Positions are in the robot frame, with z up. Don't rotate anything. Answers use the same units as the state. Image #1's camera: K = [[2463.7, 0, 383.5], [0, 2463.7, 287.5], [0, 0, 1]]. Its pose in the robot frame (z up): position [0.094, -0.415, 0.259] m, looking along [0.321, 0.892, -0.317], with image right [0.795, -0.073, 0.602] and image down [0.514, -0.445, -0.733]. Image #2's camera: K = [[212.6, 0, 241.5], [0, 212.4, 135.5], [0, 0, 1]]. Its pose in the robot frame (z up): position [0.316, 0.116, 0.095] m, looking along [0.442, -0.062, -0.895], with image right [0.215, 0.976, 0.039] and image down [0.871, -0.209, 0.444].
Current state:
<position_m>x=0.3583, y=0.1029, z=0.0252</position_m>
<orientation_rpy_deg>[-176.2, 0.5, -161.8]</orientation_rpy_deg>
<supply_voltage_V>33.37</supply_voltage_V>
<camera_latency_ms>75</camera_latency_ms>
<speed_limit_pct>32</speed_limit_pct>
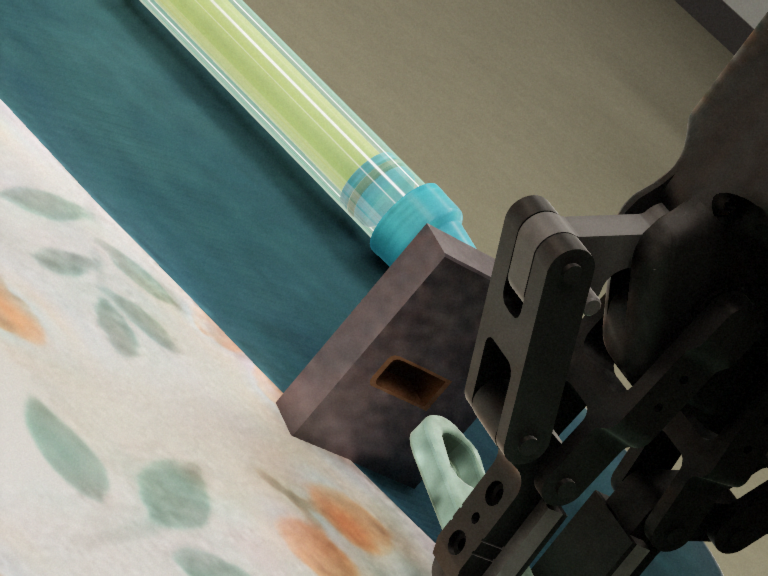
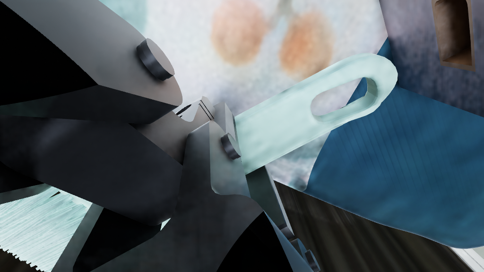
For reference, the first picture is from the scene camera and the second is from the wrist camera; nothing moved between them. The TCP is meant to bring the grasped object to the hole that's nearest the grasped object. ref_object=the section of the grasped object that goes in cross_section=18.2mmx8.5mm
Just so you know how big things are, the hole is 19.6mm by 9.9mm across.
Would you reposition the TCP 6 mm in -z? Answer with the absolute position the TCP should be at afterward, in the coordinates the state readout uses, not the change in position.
x=0.3583, y=0.1029, z=0.0192
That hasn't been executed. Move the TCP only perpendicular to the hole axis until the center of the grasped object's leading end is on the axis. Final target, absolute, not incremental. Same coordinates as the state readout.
x=0.3581, y=0.1028, z=0.0255
